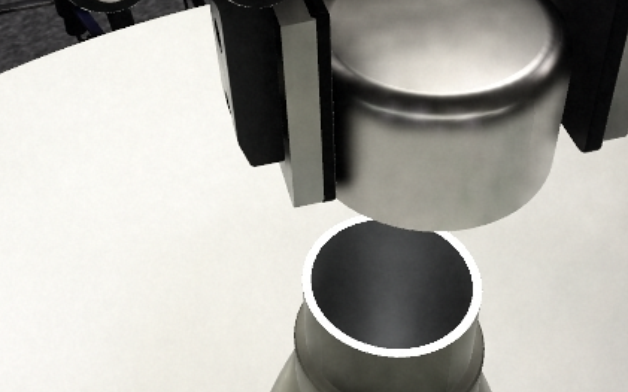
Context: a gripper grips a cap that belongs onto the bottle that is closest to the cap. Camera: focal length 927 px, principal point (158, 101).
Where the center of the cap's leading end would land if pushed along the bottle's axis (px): (415, 252)
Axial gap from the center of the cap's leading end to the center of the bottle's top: 29 mm
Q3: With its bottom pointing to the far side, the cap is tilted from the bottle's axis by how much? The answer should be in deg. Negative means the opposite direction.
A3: 0
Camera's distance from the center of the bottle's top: 17.9 cm
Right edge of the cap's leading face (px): (551, 154)
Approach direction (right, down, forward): [0.13, 0.73, 0.67]
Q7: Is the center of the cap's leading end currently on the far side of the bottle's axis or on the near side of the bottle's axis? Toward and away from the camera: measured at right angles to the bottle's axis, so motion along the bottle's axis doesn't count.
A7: Far side
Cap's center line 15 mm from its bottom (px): (429, 78)
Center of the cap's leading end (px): (425, 145)
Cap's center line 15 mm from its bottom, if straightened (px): (431, 79)
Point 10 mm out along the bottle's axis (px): (392, 246)
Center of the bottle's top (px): (390, 279)
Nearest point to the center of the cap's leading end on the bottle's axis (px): (396, 173)
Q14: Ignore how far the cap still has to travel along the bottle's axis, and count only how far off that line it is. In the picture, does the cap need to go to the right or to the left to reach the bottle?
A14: It needs to go to the left.
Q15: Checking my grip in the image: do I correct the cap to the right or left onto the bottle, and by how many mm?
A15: Left, 4 mm
